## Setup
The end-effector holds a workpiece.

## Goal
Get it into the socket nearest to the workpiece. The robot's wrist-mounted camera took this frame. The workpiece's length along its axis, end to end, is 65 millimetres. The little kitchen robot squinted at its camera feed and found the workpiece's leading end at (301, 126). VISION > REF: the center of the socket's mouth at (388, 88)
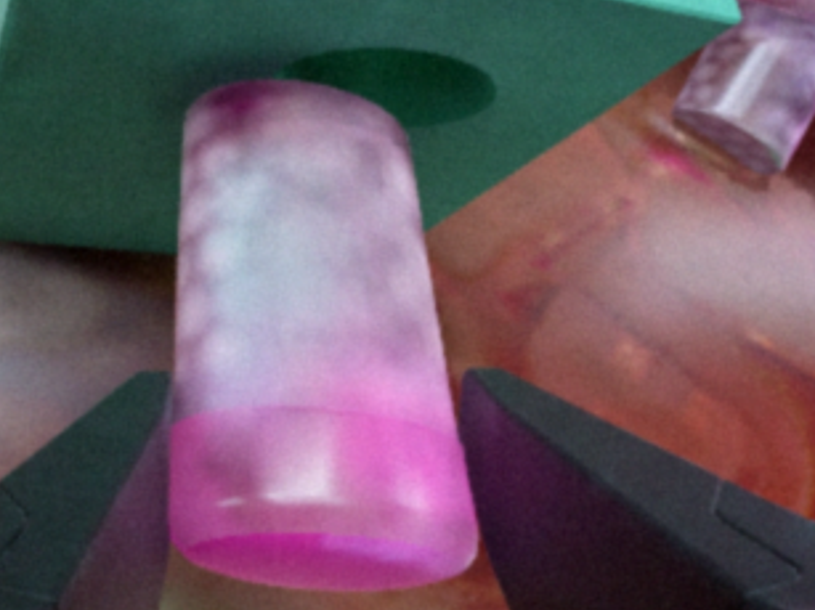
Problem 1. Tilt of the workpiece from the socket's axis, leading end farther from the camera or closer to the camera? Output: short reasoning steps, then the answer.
If it were straight, the workpiece would be seen about 62° from end-on
It's seen about 49° from end-on
Its tail end leans 62 - 49 = 13° closer to the camera, so its leading end points farther from the camera
Final answer: farther
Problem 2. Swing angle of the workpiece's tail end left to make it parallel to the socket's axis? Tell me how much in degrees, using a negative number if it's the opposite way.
0
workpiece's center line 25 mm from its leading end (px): (311, 267)
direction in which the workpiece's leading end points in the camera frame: [0.01, -0.82, 0.57]
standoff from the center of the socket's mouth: 5.0 mm
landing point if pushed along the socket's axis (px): (299, 97)
